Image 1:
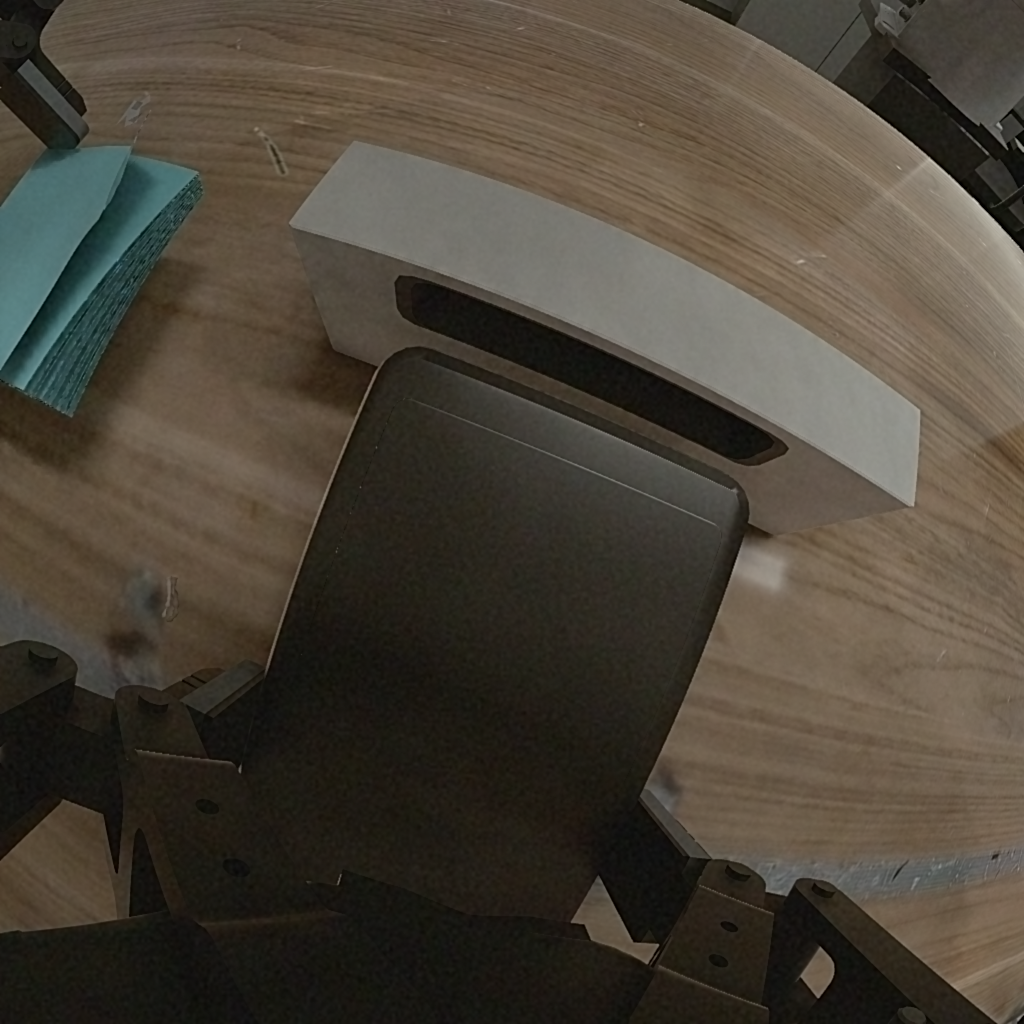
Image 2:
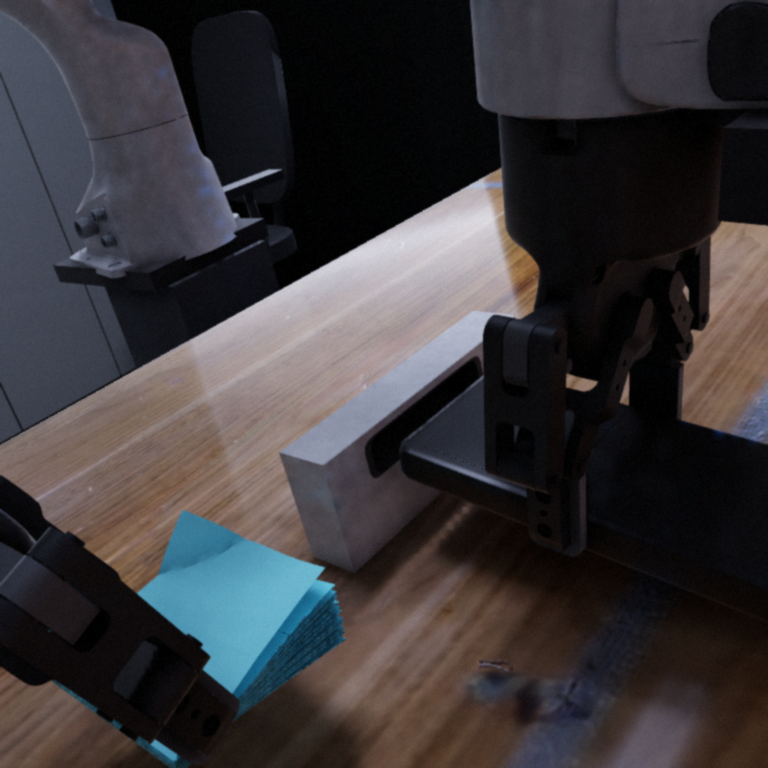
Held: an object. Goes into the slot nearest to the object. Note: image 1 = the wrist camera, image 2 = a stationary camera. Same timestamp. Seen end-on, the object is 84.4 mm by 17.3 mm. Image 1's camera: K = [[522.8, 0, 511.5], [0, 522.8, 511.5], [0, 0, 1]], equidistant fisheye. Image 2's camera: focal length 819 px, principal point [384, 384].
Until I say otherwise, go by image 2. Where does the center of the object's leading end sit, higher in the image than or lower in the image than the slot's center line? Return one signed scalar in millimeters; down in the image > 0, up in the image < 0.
0.0
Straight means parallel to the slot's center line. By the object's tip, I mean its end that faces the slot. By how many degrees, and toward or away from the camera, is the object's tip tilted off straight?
5 degrees, toward the camera.
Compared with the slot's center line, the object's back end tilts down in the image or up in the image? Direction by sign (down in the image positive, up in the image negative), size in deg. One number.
6
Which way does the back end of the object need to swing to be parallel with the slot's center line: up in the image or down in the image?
Up
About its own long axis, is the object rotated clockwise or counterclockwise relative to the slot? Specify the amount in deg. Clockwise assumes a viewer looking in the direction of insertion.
1 degree clockwise
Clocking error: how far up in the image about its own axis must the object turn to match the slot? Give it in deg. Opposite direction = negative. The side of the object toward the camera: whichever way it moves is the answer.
-1
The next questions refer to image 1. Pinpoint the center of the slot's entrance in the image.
[595, 374]
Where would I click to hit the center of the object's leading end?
[582, 414]
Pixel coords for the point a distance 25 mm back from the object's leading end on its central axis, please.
[540, 526]
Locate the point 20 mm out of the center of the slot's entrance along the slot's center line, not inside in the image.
[566, 455]
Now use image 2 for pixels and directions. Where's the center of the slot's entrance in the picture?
[429, 413]
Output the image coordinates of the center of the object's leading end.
[445, 416]
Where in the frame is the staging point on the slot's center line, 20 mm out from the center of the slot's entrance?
[461, 420]
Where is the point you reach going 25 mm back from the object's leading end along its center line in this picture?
[489, 431]
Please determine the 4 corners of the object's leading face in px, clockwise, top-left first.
[395, 443], [487, 369], [488, 393], [398, 469]
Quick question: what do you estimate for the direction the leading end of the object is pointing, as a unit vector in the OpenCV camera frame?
[-0.77, -0.25, 0.58]
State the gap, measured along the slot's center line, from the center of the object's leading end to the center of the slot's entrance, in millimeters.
10.1
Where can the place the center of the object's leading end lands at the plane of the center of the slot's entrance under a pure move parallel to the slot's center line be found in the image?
[429, 413]
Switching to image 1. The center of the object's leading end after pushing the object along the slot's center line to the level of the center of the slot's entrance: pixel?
[596, 374]
